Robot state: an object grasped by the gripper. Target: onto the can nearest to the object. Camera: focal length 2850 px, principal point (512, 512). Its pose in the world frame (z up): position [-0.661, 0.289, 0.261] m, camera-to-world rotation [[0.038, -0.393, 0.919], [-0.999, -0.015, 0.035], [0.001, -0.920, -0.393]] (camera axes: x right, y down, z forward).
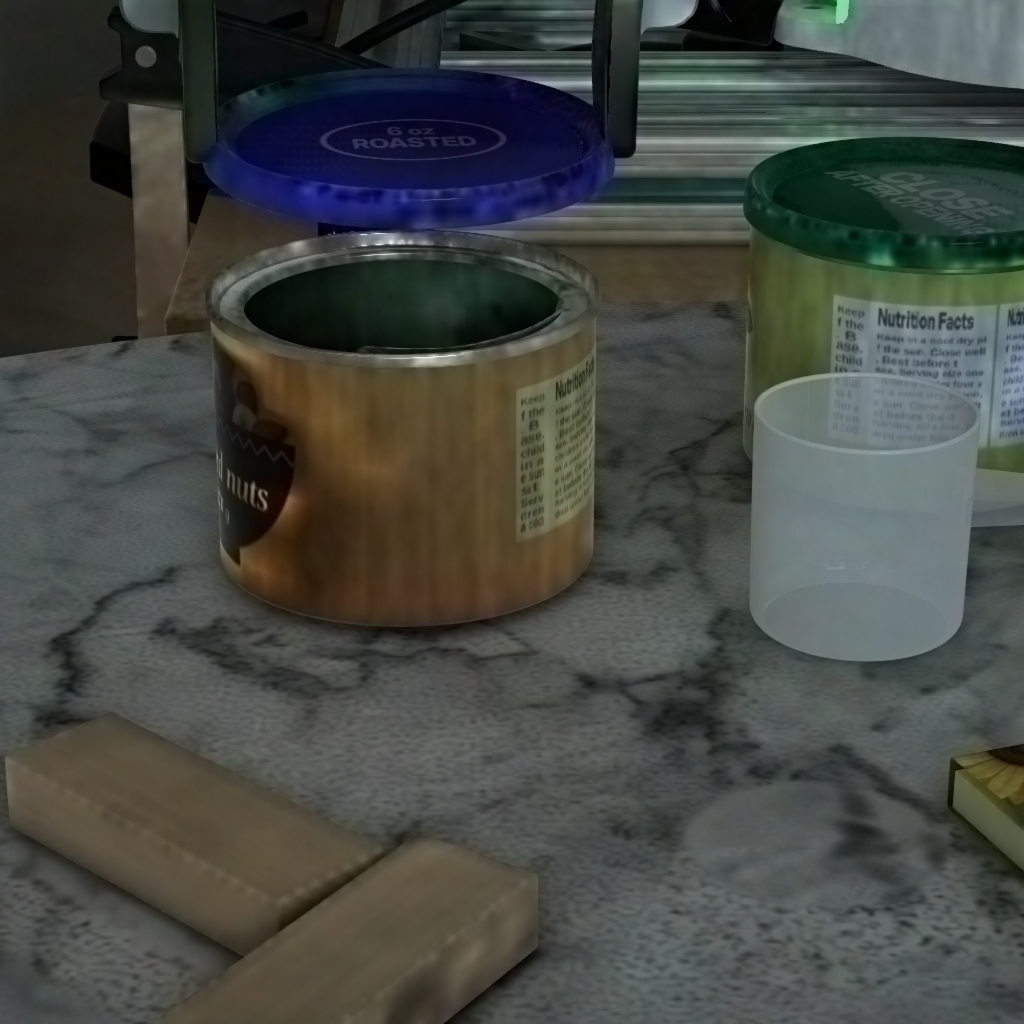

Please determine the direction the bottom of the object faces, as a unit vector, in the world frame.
[0.04, 0.02, -1.00]

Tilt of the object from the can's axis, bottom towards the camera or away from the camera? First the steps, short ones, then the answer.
If it were straight, the object would be seen about 74° from end-on
It's seen about 72° from end-on
Its upper end leans 74 - 72 = 2° towards the camera, so its bottom points away from the camera
Answer: Away

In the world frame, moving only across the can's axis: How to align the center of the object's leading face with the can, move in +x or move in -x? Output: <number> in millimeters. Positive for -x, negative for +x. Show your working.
Move right ≈ -1.7 mm, along [0.08, -1.00, 0.00]
Move away from the camera ≈ 4.0 mm, along [1.00, 0.08, 0.00]
x: -1.7 × 0.08 + 4.0 × 1.0 = 3.9 mm
Answer: -3.9

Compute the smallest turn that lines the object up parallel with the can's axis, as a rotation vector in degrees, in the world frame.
[-1, 2, 0]

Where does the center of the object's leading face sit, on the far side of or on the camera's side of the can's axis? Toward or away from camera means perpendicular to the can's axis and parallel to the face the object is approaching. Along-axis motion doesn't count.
Camera's side

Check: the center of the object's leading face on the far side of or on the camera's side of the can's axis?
Camera's side

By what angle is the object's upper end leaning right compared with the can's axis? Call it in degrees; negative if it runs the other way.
+1

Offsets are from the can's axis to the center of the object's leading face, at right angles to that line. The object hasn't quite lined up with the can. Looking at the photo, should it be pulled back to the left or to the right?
It should be pulled back to the left.

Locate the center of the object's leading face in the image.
(409, 160)

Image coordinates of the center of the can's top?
(403, 288)

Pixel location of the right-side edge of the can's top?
(602, 285)

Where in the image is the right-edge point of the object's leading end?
(614, 162)

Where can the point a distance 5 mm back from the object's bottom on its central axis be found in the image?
(409, 137)

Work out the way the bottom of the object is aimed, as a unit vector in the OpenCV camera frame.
[-0.02, 0.90, 0.43]

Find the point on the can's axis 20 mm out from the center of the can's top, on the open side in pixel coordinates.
(401, 199)

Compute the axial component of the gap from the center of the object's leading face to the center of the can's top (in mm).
29.6

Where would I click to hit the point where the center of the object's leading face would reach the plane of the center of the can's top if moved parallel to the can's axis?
(411, 293)
